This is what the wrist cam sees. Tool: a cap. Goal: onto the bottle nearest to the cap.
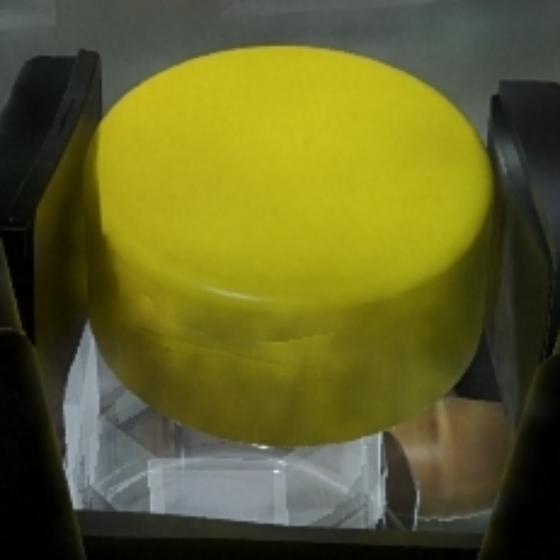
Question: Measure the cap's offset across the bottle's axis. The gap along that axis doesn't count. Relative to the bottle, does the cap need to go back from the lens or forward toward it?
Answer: Forward toward the lens, 3 mm.
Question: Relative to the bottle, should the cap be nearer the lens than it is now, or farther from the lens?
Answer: Nearer
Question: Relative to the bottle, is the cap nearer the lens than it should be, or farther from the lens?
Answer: Farther
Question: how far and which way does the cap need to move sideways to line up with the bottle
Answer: 5 mm left
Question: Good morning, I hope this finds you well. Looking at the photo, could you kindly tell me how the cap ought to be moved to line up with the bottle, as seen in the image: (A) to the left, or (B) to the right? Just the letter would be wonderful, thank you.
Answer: A
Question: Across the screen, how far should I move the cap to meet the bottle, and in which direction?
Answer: 5 mm to the left
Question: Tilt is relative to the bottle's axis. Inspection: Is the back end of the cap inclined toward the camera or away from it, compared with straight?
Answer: The back end is inclined 6° toward the camera.
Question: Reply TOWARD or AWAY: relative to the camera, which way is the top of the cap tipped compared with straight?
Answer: TOWARD
